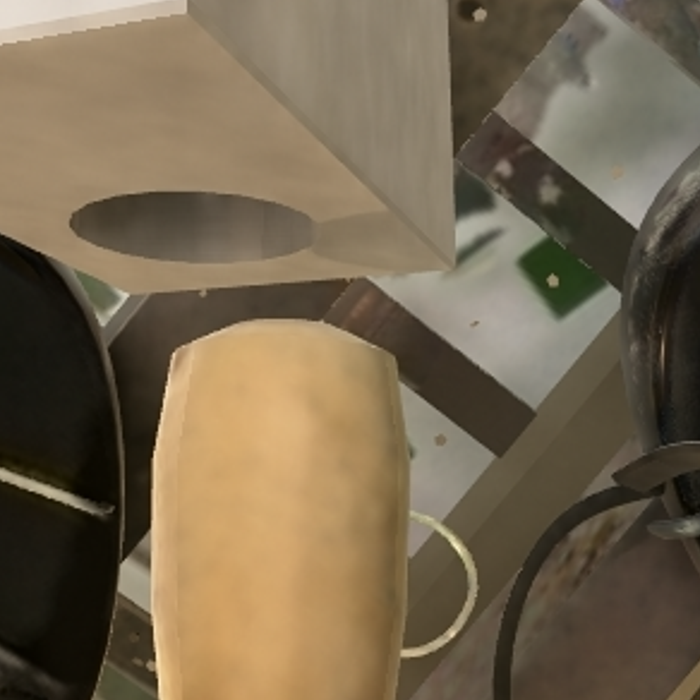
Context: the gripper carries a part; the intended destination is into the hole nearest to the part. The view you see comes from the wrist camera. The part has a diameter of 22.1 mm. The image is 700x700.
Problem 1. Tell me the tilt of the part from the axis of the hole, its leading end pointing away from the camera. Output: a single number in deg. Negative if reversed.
0

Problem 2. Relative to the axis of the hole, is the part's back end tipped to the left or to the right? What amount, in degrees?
0 degrees

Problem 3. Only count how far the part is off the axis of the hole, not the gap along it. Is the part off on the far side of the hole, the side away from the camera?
No
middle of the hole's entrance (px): (195, 230)
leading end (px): (284, 330)
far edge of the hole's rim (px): (198, 263)
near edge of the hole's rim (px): (191, 190)
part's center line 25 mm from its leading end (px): (278, 629)
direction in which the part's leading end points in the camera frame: [0.03, -0.93, 0.36]
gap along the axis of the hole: 10.0 mm
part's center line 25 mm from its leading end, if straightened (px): (279, 629)
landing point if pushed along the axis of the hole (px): (286, 224)
